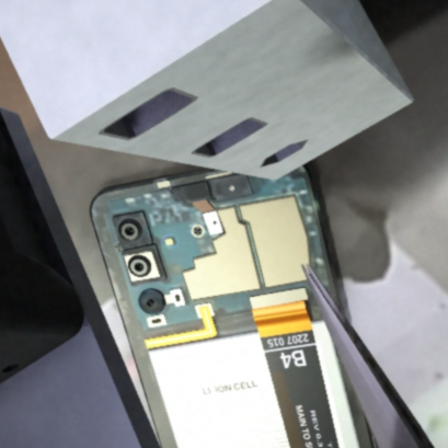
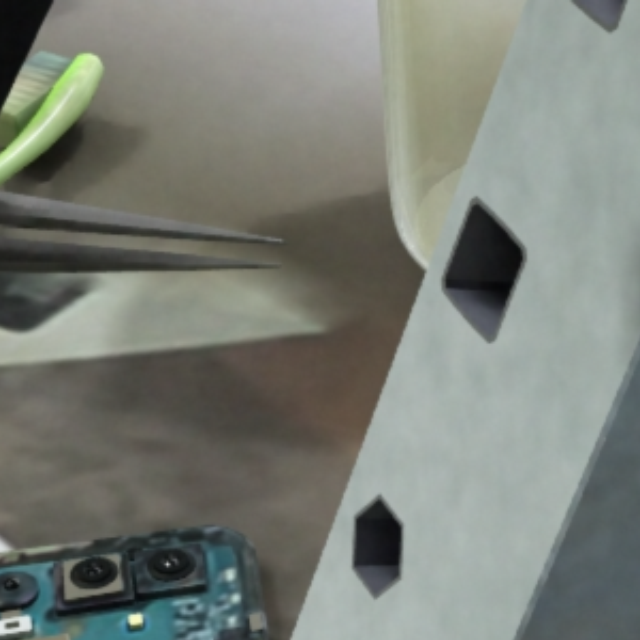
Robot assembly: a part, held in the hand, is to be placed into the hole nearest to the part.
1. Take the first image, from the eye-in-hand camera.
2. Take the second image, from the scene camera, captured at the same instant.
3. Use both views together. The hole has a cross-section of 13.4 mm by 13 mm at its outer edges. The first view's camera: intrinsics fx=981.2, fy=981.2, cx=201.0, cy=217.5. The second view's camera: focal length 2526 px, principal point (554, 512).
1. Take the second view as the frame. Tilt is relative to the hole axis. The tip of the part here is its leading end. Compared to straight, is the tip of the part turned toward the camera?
No
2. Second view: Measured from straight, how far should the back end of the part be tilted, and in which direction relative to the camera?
3°, away from the camera
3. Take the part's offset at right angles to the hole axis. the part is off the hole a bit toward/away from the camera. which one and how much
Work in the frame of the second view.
toward, 2.5 mm
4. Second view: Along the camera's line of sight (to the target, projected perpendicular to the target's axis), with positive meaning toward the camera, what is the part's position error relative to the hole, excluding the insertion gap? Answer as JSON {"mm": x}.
{"mm": 2.5}
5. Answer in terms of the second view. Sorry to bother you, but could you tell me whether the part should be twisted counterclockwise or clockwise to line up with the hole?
Clockwise
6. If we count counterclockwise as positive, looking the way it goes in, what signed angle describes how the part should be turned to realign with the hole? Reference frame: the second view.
-5°
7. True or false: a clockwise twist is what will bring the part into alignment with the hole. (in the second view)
True
